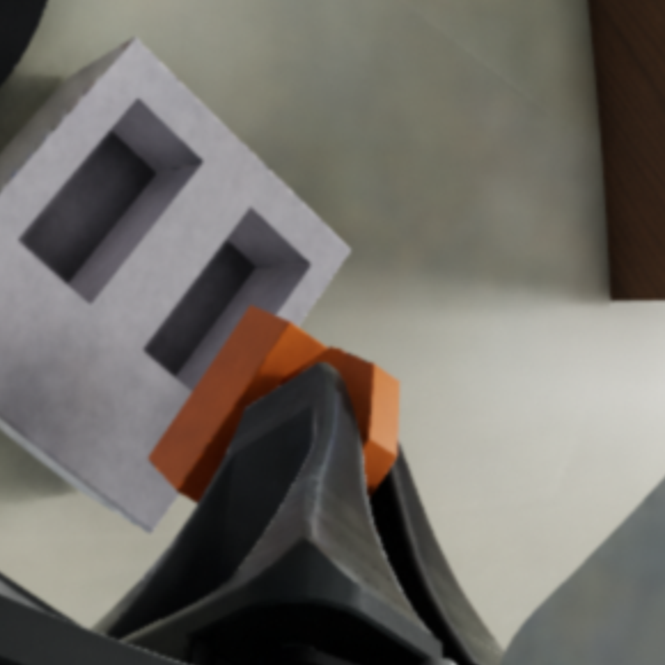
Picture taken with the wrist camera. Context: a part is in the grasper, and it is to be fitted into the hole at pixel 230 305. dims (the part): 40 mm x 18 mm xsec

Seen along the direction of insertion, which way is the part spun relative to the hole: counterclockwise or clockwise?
It's spun counterclockwise.

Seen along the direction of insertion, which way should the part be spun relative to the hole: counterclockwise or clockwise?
It should be spun clockwise.

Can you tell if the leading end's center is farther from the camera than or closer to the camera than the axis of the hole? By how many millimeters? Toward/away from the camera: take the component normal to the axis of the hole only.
Closer, 7 mm

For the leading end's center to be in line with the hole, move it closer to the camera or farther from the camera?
Farther

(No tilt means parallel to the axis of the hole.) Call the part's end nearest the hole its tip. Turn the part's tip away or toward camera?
toward

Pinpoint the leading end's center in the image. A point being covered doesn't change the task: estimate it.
(231, 402)

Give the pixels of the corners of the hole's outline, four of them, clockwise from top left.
(250, 206), (311, 264), (210, 407), (142, 349)

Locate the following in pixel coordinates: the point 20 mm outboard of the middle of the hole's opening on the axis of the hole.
(270, 307)

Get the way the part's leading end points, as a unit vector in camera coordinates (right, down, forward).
[-0.40, 0.03, 0.92]

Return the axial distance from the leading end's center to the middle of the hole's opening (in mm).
21 mm

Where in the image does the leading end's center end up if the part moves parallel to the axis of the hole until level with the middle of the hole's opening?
(190, 392)

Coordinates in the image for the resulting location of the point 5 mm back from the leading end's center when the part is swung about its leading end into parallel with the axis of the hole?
(241, 404)
